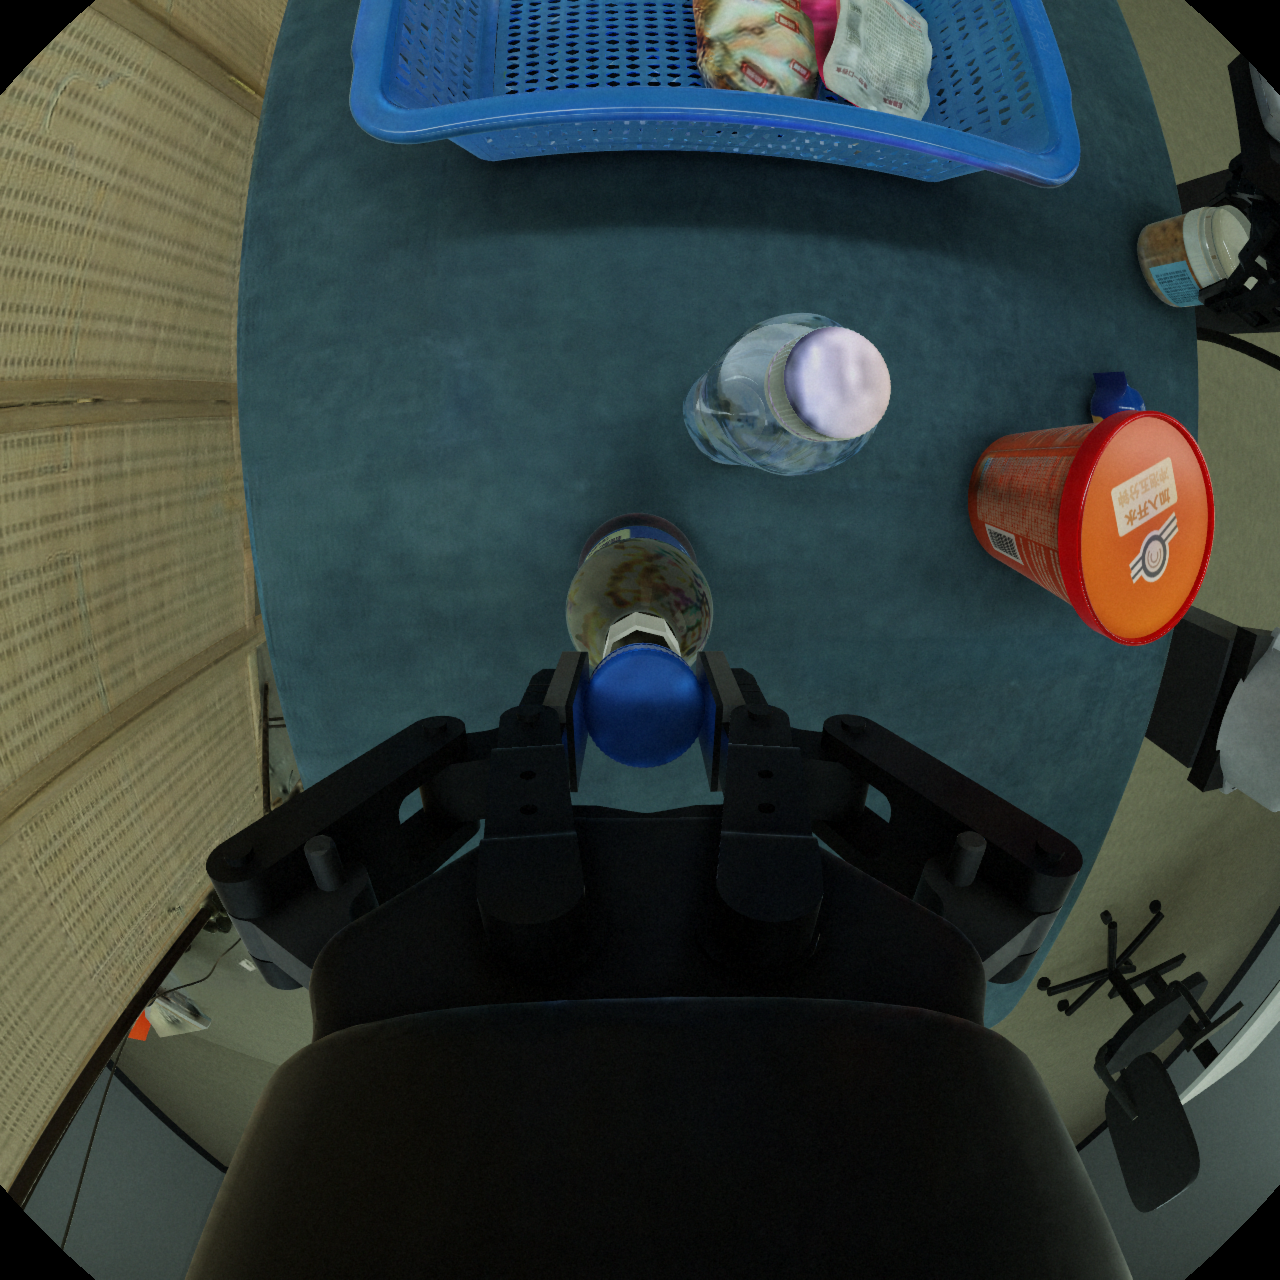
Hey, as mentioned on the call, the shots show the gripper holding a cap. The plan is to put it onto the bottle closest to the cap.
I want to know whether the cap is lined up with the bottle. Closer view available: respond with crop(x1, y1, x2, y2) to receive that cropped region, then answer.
crop(510, 570, 750, 810)
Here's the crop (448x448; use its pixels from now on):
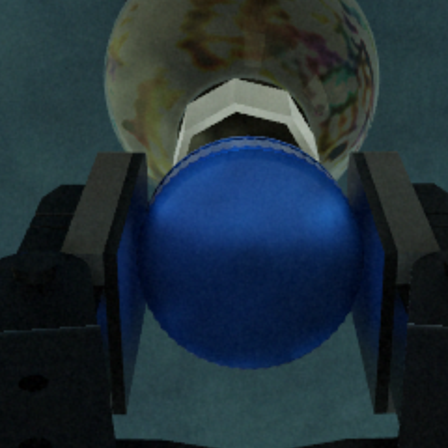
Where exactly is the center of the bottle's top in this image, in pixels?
(244, 174)
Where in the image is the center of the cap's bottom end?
(248, 241)
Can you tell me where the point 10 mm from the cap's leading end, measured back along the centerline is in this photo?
(249, 252)
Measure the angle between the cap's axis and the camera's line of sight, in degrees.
8
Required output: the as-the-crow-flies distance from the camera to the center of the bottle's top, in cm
18.2 cm
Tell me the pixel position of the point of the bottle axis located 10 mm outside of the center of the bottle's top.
(245, 197)
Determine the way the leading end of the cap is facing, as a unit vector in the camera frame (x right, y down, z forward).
[-0.02, -0.04, 1.00]
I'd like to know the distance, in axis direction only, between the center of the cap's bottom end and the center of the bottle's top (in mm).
27.3
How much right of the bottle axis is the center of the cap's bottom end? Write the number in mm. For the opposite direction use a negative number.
0.1
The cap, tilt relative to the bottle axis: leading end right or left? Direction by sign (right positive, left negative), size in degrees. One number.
-1
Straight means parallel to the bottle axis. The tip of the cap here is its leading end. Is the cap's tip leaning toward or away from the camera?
It's leaning away from the camera.
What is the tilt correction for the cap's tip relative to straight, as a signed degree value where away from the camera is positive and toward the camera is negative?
-16°
